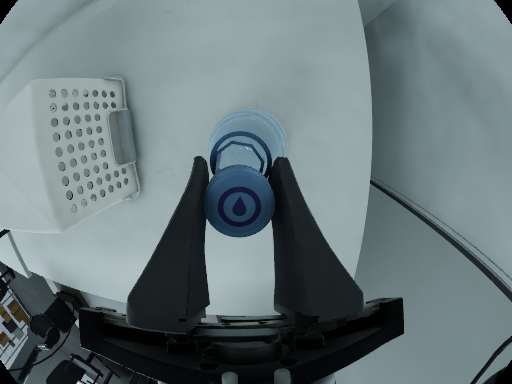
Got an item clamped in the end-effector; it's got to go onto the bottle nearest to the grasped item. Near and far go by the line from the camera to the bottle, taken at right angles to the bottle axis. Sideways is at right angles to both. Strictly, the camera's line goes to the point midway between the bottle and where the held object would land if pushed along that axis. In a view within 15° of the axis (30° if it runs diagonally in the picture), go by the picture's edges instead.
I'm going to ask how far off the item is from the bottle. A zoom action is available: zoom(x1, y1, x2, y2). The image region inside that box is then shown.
zoom(120, 100, 300, 280)
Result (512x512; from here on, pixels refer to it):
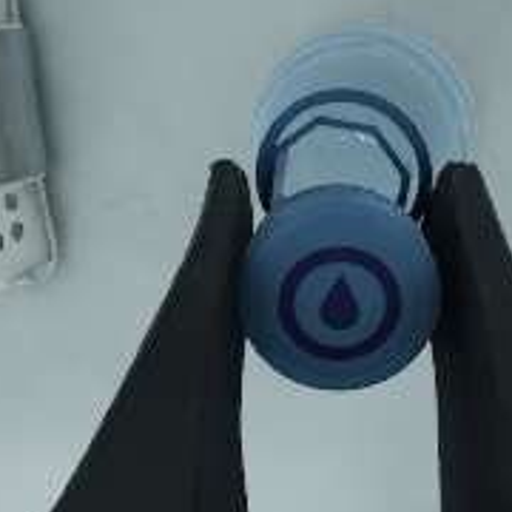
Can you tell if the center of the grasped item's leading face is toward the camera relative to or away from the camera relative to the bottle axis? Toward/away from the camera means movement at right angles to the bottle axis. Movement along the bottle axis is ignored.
Away
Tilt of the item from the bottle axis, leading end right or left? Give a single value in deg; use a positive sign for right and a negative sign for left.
-7
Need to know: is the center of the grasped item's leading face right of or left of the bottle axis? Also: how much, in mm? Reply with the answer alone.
Right, 6 mm
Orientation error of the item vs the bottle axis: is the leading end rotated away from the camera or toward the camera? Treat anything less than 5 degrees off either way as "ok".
ok
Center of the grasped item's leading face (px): [337, 275]
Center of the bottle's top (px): [334, 190]
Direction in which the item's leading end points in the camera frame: [-0.10, -0.32, 0.94]
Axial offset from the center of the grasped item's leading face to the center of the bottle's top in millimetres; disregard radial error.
Unclear from nearly end-on: roughly 0 to 11 mm. A look from the side would settle it.
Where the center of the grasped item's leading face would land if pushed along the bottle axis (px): [339, 269]
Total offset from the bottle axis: 14 mm
